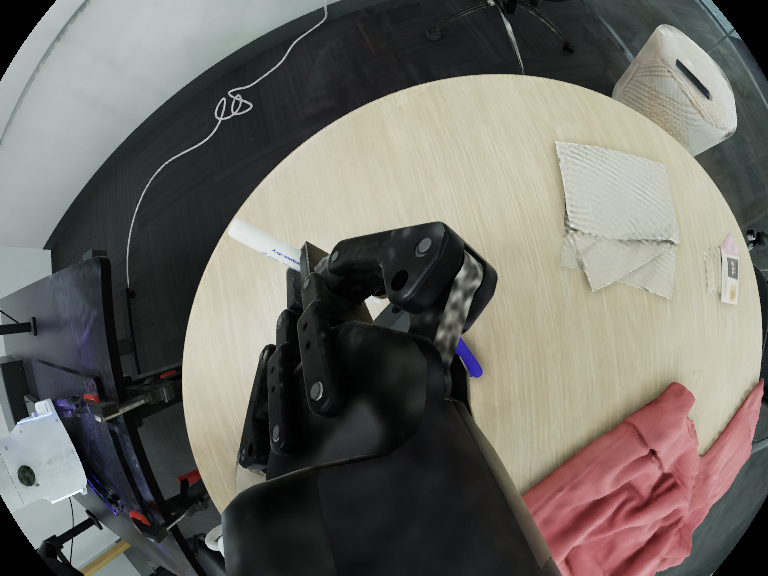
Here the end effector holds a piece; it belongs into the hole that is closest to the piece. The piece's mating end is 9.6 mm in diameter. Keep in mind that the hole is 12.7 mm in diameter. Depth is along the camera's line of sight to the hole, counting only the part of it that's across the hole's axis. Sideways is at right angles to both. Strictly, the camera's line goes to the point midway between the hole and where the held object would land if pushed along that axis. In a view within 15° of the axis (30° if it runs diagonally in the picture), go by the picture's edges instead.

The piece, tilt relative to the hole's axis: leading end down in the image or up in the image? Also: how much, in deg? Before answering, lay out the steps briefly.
Leading end at [381, 302]
50 mm back along its center line: [315, 269]
If it were straight, that would be at [325, 249]
The difference has a component of 20.3 px down in the image
At about 1.76 px/mm, that's 20.3 / 1.76 = 11.5 mm
Its back end leans asin(11.5 / 50) = 13° that way, so its leading end points up in the image
=> Up, 13°

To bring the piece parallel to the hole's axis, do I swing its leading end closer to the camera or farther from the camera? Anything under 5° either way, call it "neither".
Closer

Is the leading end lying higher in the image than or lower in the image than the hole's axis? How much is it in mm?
Lower, 6.4 mm

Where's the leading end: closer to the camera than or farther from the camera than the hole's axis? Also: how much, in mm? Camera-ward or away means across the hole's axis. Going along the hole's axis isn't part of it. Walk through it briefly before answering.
Leading end at [381, 302], hole at [398, 306]
Gap along the axis ≈ 20.2 mm
Pushed straight in, it lands at [400, 321]
Its miss has a component of 11.7 px closer to the camera
Scale that way ≈ 0.73 px/mm
Offset = 11.7 / 0.73 = 16.0 mm
=> Closer, 16.0 mm
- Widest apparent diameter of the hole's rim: 18 px
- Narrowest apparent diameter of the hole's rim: 9 px
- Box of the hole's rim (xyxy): [391, 299, 405, 313]
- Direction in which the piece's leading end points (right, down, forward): [0.72, 0.39, 0.58]
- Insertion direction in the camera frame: [0.64, 0.64, 0.42]
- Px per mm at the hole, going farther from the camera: 0.7
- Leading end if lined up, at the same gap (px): [380, 288]
